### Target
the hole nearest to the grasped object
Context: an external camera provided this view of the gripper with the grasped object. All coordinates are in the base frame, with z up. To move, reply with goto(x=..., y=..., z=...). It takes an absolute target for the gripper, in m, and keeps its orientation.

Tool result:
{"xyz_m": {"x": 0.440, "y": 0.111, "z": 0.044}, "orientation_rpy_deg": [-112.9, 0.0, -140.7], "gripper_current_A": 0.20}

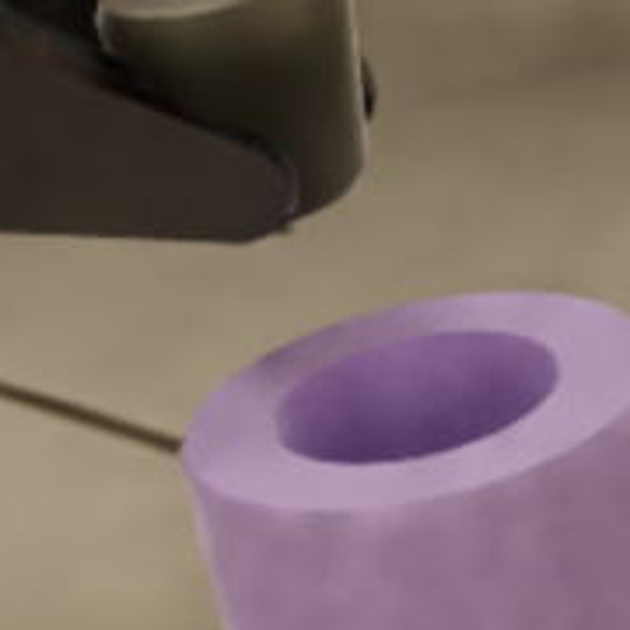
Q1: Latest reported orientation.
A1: [-112.9, 0.0, -140.7]

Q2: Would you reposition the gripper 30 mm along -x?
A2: goto(x=0.410, y=0.111, z=0.044)

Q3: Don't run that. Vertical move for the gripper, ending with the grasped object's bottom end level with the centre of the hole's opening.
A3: goto(x=0.440, y=0.111, z=0.031)
